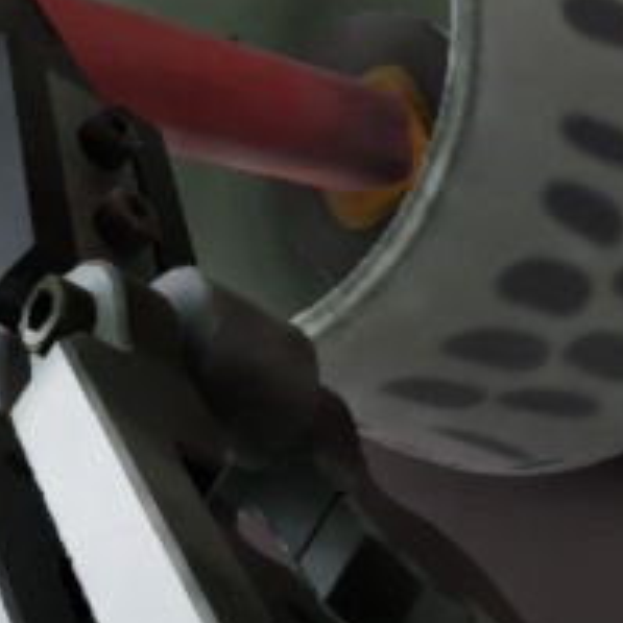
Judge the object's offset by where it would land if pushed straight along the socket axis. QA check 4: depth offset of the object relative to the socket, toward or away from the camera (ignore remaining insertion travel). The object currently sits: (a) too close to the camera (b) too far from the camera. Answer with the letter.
a
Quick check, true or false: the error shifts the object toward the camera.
True
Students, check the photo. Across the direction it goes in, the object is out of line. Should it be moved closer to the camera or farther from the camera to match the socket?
Farther
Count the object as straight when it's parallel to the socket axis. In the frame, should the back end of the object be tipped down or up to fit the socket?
up
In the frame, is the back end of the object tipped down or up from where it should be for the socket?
down
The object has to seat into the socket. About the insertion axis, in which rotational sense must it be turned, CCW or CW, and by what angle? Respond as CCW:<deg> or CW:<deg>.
CCW:20
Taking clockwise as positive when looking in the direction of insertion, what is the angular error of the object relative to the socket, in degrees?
20°
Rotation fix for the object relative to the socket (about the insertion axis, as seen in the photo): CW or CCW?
CCW
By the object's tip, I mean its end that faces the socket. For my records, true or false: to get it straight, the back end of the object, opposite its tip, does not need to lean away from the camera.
False
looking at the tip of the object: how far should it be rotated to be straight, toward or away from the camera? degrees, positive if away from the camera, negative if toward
-3°
